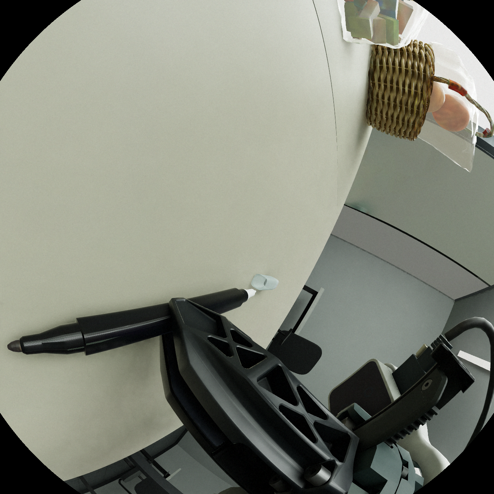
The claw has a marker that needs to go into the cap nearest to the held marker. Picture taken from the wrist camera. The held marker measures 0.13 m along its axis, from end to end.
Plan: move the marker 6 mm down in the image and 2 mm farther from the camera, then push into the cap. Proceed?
Not yet. That move goes the wrong way. Tilt the marker's rear end 8° up in the image and 5° closer to the camera, pivoting on its leading end. Shift the marker 6 mm up in the image and 2 mm farther from the camera. Then slide it straight in.
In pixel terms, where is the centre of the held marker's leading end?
(255, 291)
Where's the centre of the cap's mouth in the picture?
(258, 282)
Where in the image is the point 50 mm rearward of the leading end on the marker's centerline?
(205, 306)
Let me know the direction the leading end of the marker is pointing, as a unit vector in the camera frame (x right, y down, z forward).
[0.49, 0.04, 0.87]
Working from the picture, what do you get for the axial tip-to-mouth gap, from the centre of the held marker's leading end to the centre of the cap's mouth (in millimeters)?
10 mm
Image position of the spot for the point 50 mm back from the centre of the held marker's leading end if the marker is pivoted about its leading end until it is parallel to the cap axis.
(213, 292)
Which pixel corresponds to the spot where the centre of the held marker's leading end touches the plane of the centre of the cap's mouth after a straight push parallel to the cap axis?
(261, 291)
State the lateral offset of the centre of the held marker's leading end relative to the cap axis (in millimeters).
7 mm
